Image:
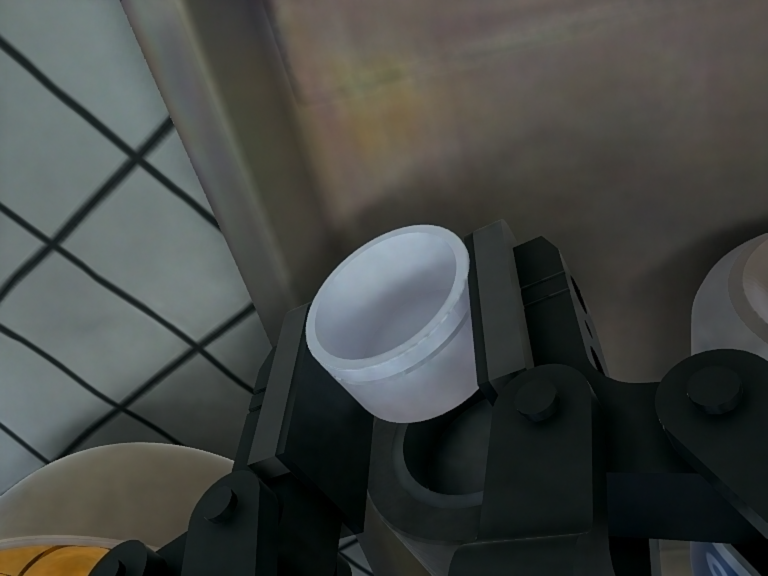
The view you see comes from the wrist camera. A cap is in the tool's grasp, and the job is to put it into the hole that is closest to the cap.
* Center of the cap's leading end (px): (429, 351)

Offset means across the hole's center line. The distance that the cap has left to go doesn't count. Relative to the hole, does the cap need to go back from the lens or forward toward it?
Forward toward the lens, 3.5 mm.
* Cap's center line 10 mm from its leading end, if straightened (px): (402, 312)

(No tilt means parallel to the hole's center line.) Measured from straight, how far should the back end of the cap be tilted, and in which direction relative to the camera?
7°, away from the camera

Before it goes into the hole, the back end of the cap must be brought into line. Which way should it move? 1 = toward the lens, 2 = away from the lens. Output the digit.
2
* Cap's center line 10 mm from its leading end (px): (402, 317)
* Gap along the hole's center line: 16.5 mm
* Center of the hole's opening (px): (477, 421)
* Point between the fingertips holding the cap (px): (416, 325)
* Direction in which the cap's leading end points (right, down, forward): [0.50, 0.63, 0.59]
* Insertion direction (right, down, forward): [0.50, 0.72, 0.49]
